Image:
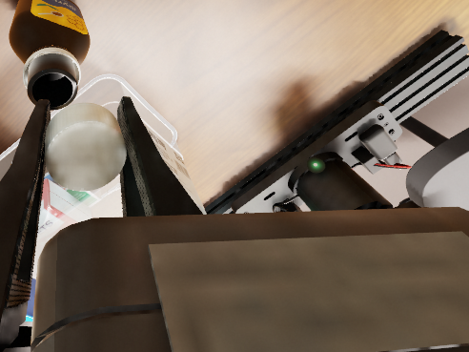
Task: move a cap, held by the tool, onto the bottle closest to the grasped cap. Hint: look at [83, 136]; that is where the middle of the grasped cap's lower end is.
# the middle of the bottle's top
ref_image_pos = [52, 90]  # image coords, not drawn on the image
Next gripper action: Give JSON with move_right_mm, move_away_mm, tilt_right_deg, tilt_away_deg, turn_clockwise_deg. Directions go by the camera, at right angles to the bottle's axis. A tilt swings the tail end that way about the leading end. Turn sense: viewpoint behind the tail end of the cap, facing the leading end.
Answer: {"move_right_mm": -11.1, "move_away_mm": -3.0, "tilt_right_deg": 0, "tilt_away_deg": 11, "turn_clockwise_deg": 0}
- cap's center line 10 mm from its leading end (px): [85, 151]
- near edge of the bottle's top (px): [50, 68]
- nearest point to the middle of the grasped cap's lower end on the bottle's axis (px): [54, 135]
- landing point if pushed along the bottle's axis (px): [76, 92]
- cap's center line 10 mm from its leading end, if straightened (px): [86, 155]
